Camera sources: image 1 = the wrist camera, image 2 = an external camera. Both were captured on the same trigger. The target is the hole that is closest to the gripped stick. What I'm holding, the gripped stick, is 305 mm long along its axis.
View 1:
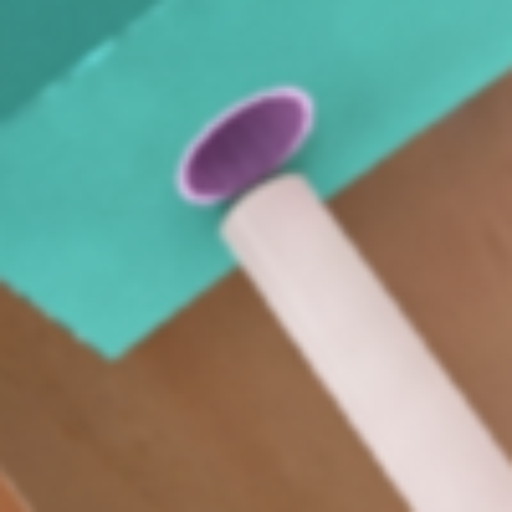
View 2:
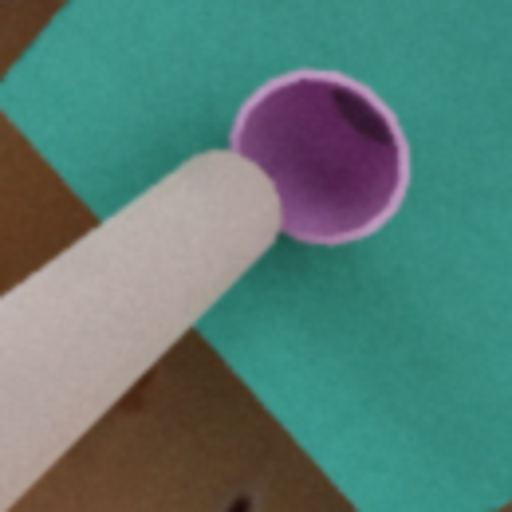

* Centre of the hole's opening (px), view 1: (245, 146)
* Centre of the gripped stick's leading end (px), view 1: (263, 207)
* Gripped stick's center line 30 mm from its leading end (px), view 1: (416, 420)
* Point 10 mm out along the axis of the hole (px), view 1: (297, 216)
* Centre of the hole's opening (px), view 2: (316, 158)
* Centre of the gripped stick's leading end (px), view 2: (227, 205)
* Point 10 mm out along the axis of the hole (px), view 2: (278, 196)
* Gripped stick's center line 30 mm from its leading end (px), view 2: (69, 343)
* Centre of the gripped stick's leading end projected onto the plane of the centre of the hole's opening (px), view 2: (238, 195)
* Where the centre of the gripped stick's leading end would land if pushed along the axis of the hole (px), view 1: (249, 189)
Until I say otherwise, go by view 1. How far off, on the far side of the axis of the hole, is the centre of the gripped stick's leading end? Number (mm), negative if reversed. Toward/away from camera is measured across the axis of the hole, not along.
+9
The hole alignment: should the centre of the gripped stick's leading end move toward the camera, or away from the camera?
Toward
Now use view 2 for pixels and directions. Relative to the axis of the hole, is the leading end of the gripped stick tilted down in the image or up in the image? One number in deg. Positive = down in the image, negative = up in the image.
+1
